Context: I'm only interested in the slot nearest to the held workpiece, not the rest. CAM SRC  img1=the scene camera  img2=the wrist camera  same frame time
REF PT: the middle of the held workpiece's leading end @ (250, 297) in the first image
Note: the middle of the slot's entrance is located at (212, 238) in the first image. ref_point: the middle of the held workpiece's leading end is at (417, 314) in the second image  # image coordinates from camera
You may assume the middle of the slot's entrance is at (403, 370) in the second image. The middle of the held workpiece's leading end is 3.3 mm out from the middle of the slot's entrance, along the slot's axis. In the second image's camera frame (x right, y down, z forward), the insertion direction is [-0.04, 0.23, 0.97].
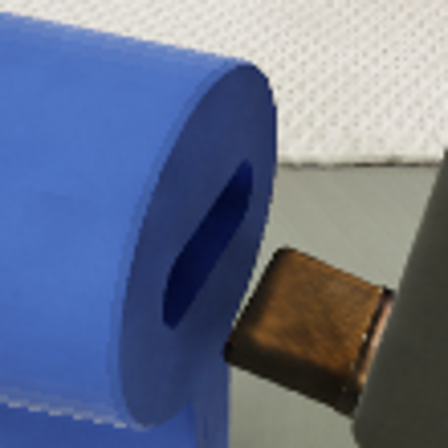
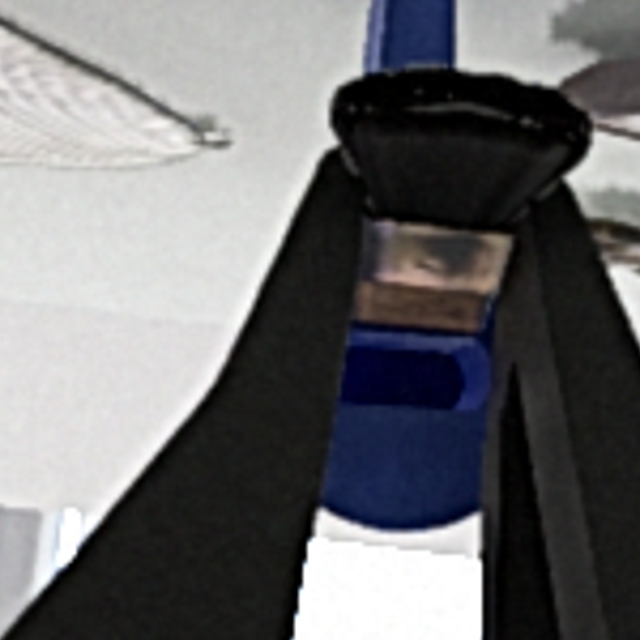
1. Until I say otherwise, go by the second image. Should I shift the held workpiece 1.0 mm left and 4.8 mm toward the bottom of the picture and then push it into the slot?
No. Tilt the held workpiece's rear end 18.7° toward the bottom of the picture, pivoting on its leading end. Roll it 3.4° counterclockwise, as seen from its rear end. Then make that move, and push it straight in.
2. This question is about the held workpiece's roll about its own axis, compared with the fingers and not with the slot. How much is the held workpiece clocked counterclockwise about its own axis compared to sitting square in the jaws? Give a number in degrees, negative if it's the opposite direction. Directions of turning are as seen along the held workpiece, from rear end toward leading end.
+0.5
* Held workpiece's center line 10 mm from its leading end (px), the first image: (363, 346)
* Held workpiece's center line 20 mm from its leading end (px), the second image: (439, 216)
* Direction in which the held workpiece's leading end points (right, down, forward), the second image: [-0.06, 0.53, 0.85]
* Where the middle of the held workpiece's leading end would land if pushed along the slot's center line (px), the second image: (414, 316)
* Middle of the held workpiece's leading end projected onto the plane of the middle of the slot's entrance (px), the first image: (209, 289)
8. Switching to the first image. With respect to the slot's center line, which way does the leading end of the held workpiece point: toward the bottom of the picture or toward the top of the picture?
Up
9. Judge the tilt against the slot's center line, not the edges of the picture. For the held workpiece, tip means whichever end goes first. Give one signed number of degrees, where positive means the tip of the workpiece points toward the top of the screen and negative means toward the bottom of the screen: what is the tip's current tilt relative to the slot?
12.5
